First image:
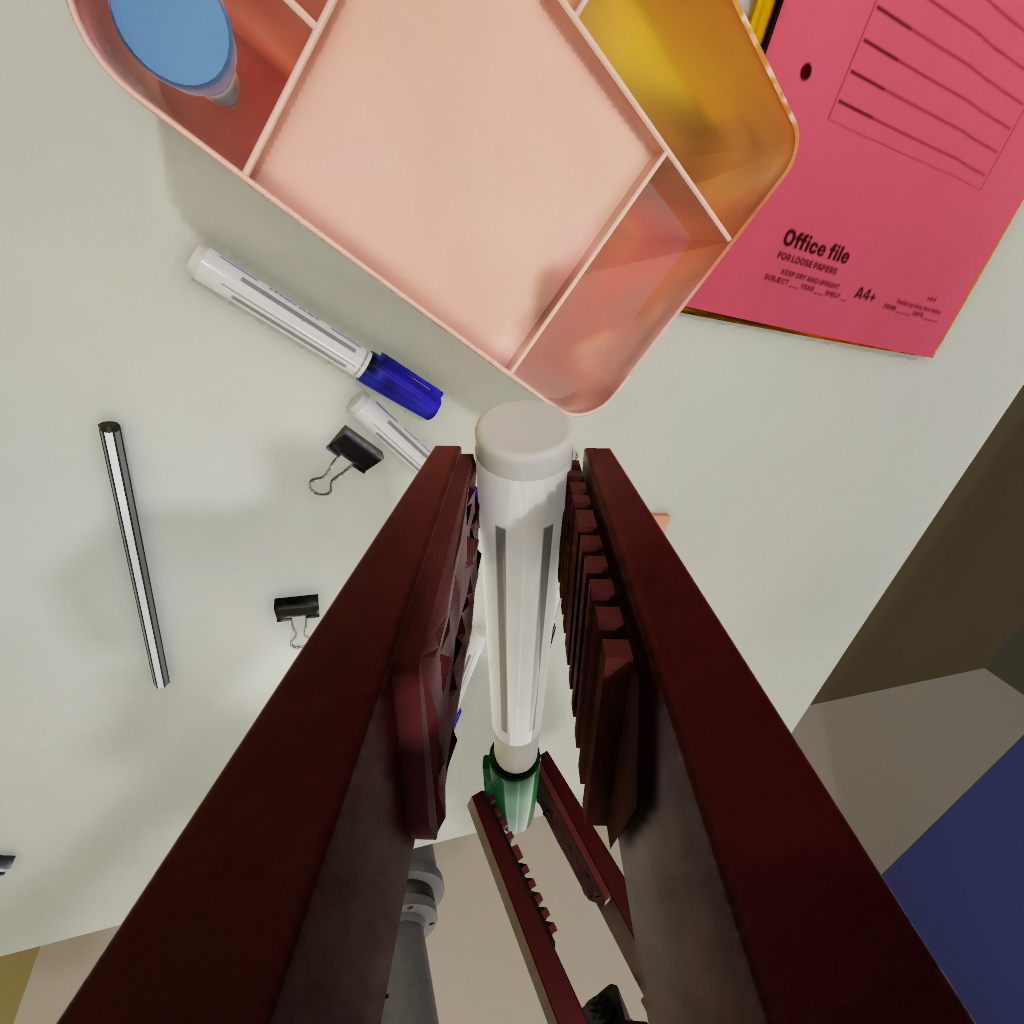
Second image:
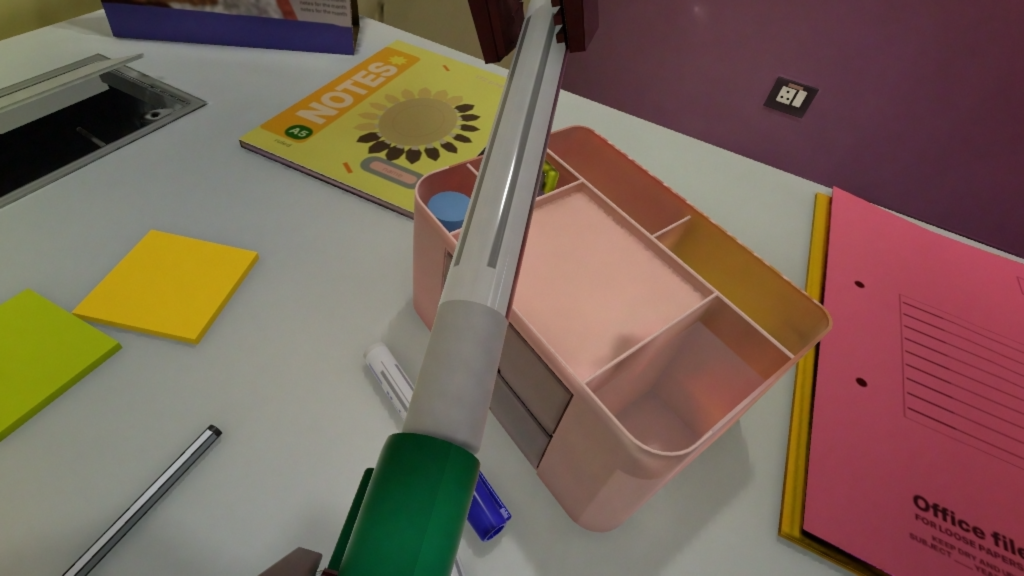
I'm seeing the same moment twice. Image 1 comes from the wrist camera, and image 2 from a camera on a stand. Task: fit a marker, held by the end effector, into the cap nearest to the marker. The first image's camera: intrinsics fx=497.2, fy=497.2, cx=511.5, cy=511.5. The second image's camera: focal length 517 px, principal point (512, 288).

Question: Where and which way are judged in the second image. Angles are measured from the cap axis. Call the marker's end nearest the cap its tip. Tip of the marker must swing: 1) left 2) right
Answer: 1

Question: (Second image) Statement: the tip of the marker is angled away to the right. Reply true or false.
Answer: true

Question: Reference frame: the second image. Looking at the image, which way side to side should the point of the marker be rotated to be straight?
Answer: Left

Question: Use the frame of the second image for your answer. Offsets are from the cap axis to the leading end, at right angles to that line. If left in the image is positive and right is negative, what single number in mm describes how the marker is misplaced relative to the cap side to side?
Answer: -1 mm

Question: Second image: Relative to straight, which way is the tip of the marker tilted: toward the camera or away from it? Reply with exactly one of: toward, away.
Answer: away

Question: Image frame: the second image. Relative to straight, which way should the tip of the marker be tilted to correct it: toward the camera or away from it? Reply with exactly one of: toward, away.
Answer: toward
